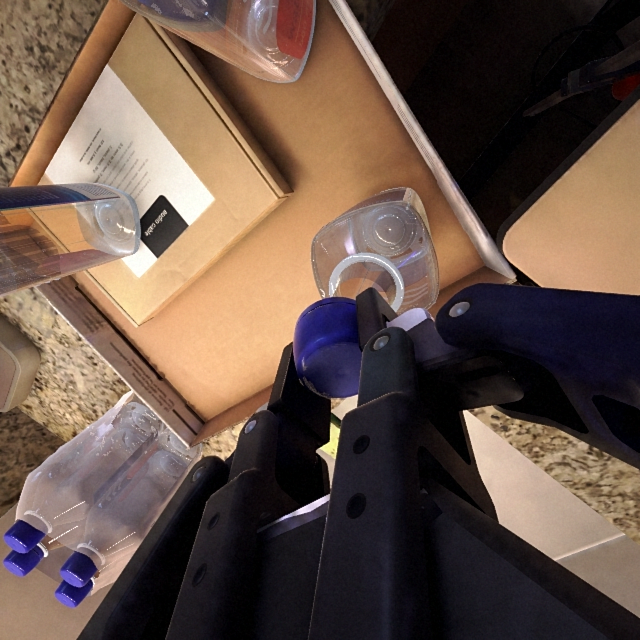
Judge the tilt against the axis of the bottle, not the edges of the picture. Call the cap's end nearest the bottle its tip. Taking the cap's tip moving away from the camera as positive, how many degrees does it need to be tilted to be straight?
5°
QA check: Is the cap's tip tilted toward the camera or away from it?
The tip is tilted 5° toward the camera.
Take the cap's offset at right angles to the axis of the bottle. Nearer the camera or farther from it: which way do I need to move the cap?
Nearer the camera.
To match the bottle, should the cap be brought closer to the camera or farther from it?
Closer
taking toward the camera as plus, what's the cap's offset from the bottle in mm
-7 mm
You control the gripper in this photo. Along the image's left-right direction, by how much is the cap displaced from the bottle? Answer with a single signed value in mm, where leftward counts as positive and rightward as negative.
+5 mm
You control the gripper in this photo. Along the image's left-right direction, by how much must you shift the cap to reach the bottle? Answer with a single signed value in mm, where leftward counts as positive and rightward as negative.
-5 mm
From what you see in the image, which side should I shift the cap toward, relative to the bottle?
The right
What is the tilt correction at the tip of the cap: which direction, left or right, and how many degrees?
Right, 21°
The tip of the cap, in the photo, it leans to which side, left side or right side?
left
